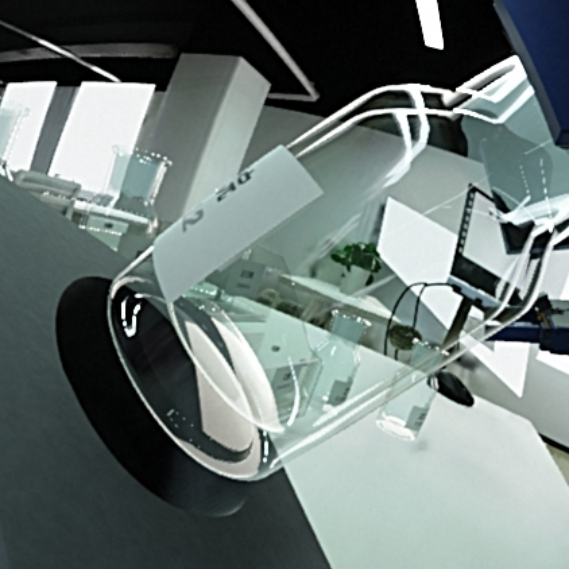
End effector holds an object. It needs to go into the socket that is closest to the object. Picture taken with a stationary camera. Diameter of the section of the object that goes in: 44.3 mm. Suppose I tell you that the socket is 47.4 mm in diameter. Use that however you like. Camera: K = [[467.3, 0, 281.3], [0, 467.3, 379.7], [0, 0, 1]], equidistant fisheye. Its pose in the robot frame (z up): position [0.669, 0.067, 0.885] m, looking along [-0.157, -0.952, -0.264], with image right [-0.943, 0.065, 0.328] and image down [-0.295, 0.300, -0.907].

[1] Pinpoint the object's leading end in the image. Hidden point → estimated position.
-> (191, 374)
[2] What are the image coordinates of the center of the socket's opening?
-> (165, 389)
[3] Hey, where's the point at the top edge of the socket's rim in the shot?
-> (89, 276)
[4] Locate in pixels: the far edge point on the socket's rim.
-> (204, 362)
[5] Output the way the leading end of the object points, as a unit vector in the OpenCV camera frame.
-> [-0.82, 0.53, 0.23]
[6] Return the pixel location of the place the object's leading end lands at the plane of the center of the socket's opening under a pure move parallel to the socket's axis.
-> (177, 385)
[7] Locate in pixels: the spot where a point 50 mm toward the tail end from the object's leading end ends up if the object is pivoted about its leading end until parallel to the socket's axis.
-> (435, 211)
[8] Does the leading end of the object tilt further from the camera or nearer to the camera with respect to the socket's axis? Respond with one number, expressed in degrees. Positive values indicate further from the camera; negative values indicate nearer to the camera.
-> 0
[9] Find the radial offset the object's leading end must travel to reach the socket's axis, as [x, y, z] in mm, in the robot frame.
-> [1.5, 4.9, 0.4]
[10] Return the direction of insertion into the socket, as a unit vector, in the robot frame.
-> [0.58, -0.11, -0.81]
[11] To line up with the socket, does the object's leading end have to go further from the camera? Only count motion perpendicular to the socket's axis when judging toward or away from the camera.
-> No
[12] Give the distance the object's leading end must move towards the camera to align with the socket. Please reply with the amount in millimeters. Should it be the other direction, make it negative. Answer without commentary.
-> 5.0
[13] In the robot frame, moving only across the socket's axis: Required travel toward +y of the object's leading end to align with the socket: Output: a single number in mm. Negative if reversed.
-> 4.9
